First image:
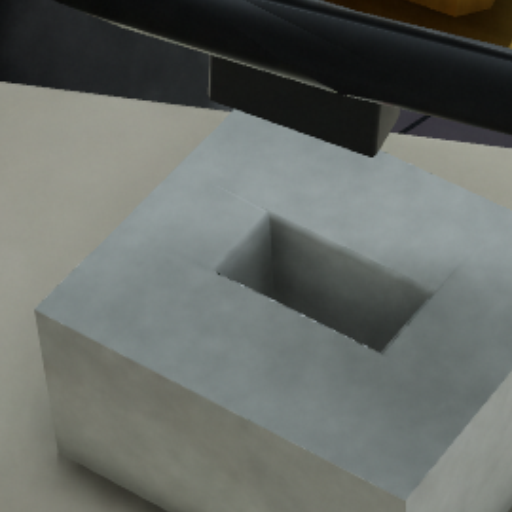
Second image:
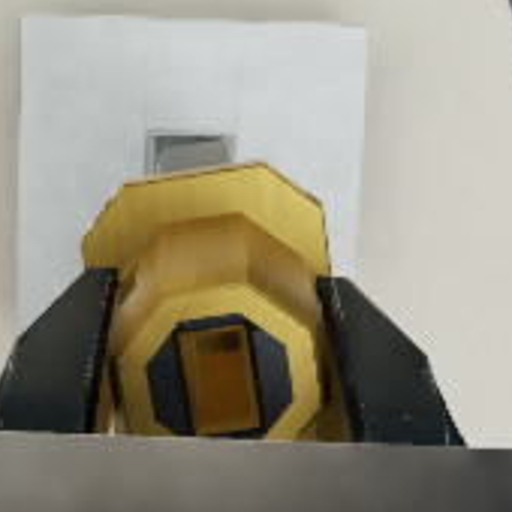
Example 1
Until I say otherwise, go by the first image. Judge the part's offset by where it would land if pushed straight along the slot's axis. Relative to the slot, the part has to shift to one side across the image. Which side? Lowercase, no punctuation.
right
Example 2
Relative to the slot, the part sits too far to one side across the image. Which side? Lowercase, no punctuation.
left
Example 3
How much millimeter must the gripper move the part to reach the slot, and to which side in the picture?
1.8 mm to the right
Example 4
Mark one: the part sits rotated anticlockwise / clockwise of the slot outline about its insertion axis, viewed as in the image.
anticlockwise
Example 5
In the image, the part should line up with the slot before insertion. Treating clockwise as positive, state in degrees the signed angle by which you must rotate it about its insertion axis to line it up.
+11°
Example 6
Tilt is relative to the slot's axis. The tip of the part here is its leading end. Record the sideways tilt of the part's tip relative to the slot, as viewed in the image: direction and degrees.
Left, 4°
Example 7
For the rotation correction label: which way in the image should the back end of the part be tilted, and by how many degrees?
Left, 4°
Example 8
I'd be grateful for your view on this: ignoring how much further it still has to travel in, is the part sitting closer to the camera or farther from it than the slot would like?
farther
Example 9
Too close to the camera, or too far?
Too far.
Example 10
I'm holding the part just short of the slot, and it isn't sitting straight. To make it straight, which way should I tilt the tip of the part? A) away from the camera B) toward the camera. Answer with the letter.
B
